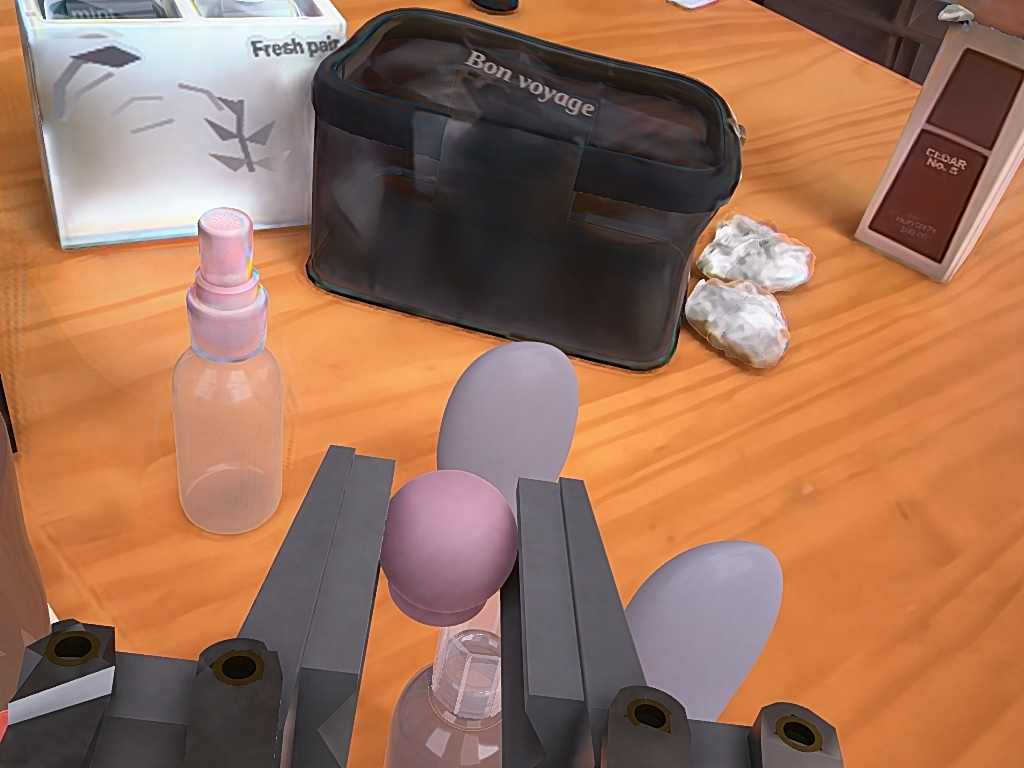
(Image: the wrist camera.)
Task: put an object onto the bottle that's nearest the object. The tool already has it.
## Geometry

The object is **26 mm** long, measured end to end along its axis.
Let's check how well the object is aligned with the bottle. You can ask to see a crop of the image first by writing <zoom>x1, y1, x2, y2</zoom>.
<zoom>300, 438, 630, 768</zoom>
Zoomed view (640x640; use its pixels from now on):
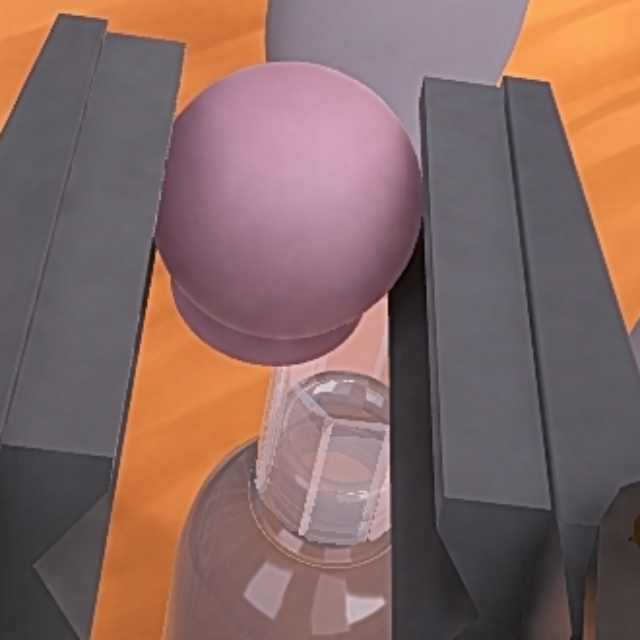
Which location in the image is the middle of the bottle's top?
[363, 359]
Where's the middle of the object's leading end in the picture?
[269, 283]
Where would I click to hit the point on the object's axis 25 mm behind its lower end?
[304, 112]
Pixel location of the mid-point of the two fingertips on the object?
[289, 161]
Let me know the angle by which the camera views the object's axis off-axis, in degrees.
37°
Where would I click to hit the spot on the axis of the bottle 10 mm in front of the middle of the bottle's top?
[378, 300]
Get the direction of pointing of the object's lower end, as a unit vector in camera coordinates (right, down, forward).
[-0.17, 0.74, 0.65]
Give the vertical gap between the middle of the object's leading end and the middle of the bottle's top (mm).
13.6 mm
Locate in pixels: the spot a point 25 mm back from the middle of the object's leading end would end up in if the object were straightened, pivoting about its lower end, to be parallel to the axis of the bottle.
[302, 109]
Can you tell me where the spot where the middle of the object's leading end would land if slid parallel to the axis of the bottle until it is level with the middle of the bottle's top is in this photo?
[253, 366]
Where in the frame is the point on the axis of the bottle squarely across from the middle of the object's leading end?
[383, 278]
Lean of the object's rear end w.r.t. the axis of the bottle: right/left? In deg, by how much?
Right, 1°
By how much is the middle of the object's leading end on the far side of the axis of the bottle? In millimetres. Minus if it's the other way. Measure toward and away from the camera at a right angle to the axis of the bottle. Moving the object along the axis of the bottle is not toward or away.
-3.7
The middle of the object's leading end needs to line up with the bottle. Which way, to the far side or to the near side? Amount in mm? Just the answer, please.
Far side, 3.7 mm
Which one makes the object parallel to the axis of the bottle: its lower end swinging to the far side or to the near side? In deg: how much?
Near side, 1°
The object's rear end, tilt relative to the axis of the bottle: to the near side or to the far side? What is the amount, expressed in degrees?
Near side, 1°
